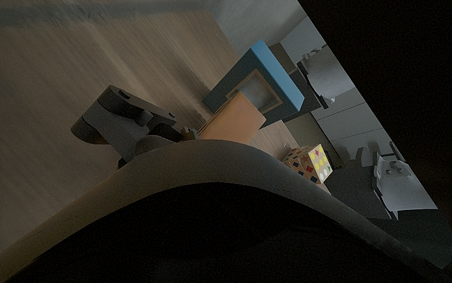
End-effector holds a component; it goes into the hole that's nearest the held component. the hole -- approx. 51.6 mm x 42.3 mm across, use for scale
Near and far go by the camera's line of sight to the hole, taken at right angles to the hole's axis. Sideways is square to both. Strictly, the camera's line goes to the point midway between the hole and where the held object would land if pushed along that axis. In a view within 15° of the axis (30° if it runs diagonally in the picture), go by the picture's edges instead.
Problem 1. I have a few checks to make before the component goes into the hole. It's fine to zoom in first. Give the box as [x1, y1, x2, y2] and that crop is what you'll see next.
[190, 50, 290, 150]
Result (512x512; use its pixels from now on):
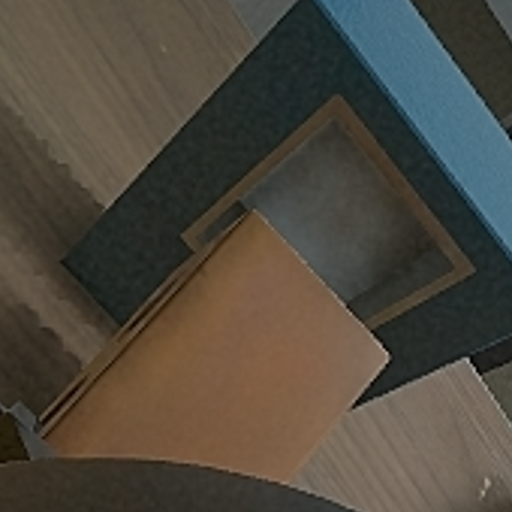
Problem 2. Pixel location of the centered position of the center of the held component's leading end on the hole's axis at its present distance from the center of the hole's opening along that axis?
[272, 307]
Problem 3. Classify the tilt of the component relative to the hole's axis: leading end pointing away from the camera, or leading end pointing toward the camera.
Toward
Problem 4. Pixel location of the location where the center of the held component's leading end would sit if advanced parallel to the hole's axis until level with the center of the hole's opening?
[317, 251]
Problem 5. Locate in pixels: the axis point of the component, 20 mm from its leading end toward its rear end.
[217, 372]
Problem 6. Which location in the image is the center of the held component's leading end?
[274, 306]
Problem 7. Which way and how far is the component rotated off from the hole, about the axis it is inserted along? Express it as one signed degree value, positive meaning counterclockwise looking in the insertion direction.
+2°
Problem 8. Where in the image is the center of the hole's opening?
[315, 252]
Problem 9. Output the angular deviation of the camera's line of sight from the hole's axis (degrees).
38°
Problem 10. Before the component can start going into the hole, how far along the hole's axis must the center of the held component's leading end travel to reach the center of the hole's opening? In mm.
24 mm
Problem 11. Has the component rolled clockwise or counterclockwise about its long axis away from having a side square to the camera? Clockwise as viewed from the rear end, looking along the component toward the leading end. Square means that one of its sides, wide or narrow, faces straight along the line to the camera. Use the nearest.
Clockwise
